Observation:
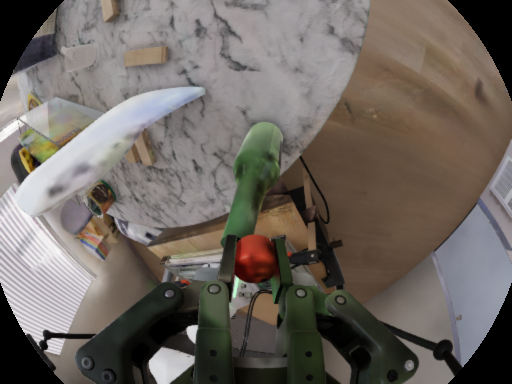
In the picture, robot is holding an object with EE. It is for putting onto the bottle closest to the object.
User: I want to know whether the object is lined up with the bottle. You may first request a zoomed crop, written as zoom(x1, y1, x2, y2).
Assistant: zoom(160, 210, 300, 350)
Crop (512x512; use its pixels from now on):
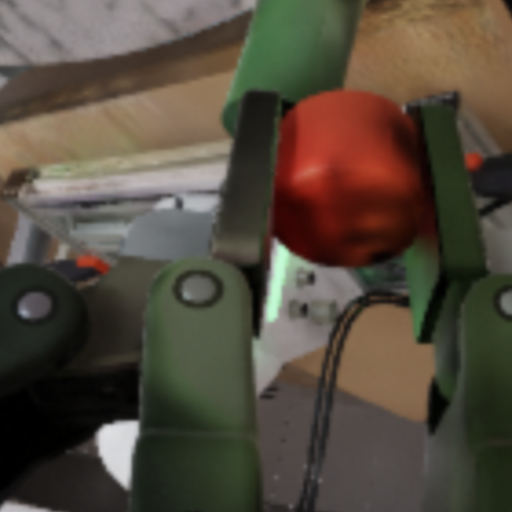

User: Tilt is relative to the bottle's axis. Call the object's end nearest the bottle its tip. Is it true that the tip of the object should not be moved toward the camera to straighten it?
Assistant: No

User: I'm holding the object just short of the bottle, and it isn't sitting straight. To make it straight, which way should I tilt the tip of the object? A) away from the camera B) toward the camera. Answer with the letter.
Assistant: B

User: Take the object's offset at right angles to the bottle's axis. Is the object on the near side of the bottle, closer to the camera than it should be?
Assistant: Yes

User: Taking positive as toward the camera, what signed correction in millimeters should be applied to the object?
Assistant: -7 mm

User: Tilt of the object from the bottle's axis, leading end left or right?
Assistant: left

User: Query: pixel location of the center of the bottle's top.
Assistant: (276, 131)

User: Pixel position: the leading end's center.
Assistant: (347, 144)

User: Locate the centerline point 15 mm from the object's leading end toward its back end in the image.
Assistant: (348, 208)

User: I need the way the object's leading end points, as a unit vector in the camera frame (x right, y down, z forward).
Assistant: [-0.02, -0.42, 0.91]

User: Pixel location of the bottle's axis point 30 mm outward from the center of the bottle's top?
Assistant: (236, 279)

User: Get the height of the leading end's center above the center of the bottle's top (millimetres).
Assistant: 4 mm

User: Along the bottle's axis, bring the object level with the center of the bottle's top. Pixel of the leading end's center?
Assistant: (350, 126)
